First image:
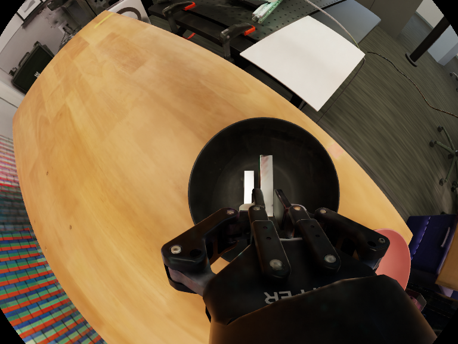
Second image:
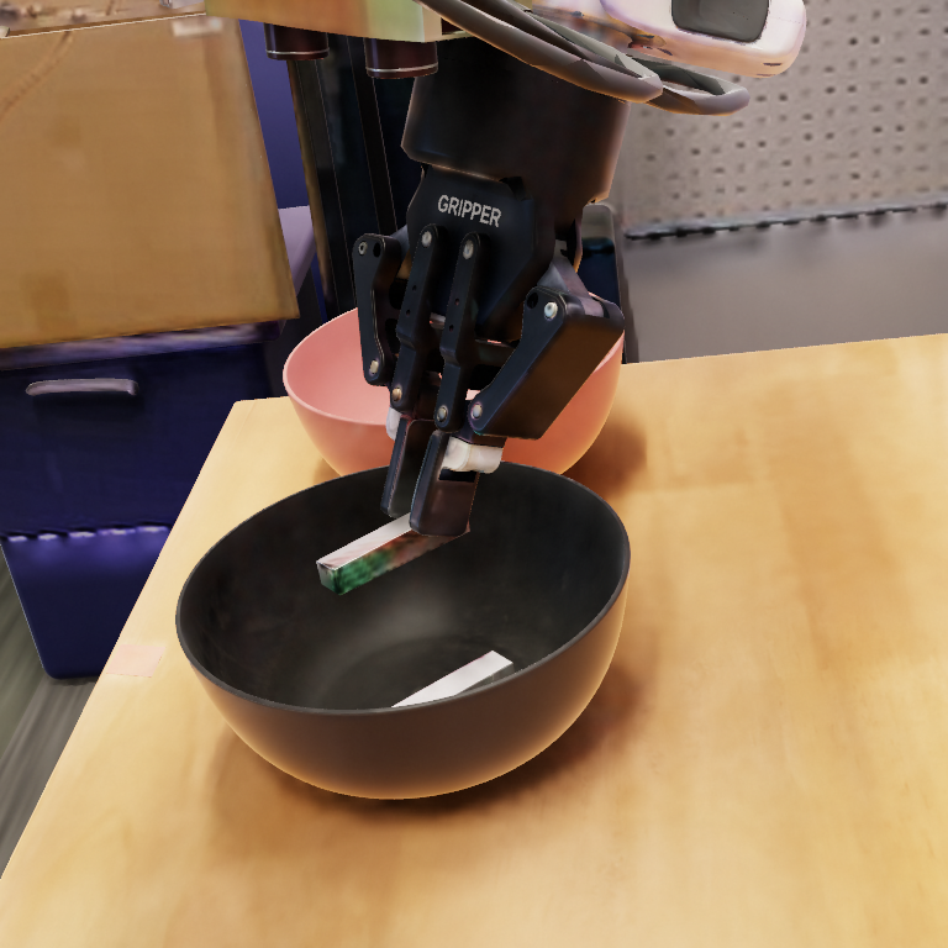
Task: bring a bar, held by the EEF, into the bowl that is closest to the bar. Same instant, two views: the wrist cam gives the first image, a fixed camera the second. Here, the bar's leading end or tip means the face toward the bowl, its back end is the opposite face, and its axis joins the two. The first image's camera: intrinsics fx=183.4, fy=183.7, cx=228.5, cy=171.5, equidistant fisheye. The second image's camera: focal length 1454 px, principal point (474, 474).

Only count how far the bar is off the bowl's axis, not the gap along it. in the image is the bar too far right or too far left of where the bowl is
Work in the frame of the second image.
too far left
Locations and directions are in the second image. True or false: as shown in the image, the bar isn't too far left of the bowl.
False
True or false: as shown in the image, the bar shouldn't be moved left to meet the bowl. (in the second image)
True
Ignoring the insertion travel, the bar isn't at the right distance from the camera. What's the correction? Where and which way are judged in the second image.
Move it farther from the camera.
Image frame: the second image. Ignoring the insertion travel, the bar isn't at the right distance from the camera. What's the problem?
It's too close to the camera.
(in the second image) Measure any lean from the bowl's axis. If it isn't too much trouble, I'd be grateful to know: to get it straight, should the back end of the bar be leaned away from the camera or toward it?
Toward
